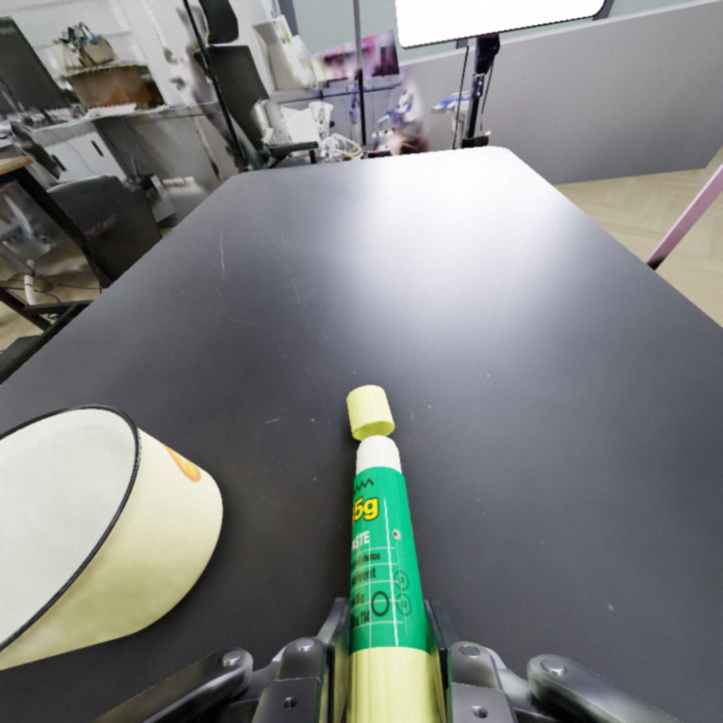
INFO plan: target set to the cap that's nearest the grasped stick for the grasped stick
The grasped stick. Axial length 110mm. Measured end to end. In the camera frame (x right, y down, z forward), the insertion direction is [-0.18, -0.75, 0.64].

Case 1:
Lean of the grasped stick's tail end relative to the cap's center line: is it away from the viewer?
no
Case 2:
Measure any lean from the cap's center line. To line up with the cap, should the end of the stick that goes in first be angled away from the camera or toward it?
toward
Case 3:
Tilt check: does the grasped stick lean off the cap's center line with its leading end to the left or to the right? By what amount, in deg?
8 degrees right
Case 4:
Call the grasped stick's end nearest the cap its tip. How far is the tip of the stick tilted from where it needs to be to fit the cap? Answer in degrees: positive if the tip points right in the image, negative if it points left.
+8°
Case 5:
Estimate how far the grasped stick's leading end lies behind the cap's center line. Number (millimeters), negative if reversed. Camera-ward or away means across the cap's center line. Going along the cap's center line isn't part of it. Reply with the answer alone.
-2.0
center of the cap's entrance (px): [373, 431]
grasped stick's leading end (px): [377, 448]
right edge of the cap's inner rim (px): [393, 427]
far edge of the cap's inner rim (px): [375, 439]
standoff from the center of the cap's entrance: 12.7 mm
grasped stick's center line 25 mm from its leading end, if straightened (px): [386, 487]
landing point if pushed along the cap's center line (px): [373, 430]
